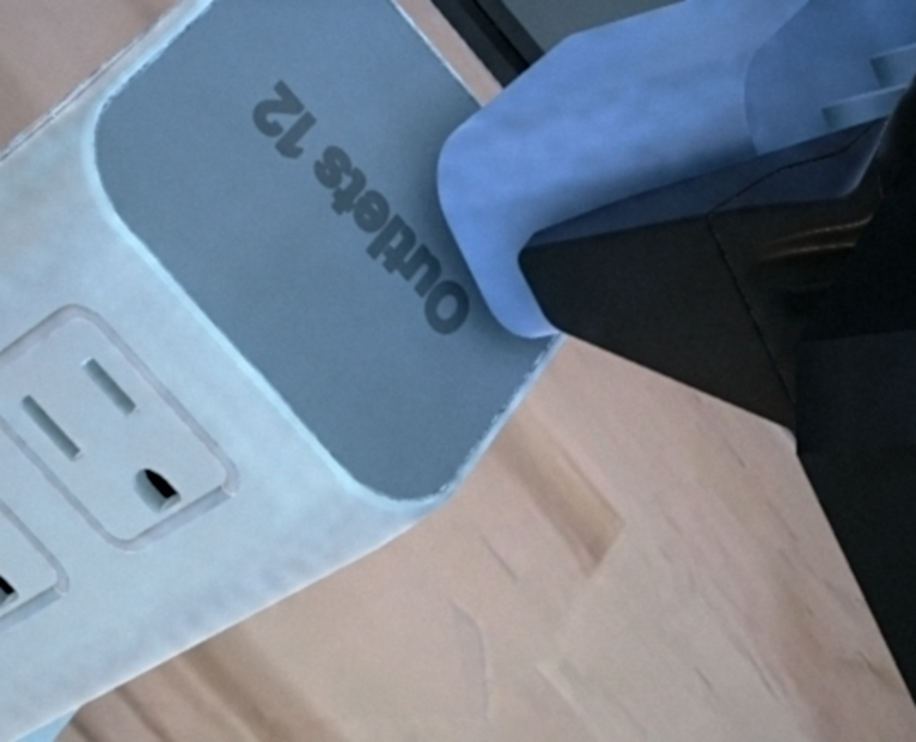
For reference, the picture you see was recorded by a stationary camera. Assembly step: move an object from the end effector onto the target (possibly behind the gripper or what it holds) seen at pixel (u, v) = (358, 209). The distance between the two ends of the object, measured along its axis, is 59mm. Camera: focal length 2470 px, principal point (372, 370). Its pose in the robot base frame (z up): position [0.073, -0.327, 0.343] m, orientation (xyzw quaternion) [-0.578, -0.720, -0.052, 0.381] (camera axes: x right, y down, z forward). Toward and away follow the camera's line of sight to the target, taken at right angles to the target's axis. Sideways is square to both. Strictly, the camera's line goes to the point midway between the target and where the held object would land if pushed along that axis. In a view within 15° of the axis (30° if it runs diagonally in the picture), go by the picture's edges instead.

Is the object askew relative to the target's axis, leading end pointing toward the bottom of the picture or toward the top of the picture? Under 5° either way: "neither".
Up
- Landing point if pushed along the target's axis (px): (522, 202)
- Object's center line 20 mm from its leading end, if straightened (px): (669, 109)

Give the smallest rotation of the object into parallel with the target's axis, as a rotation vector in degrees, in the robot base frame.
[10, -10, 0]

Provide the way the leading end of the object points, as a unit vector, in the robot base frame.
[-0.18, -0.18, -0.97]
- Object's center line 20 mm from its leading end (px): (688, 149)
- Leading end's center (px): (554, 182)

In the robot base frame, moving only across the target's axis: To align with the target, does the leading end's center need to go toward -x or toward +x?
+x

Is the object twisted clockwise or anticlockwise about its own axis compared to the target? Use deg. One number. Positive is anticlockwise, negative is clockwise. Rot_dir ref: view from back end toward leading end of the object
-6

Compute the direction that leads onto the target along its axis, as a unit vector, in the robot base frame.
[0.00, 0.00, -1.00]

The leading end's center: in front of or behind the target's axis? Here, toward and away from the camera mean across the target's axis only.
Behind

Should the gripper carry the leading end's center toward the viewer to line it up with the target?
Yes

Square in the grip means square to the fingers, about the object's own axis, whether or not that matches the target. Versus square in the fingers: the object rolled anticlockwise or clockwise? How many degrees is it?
7° clockwise
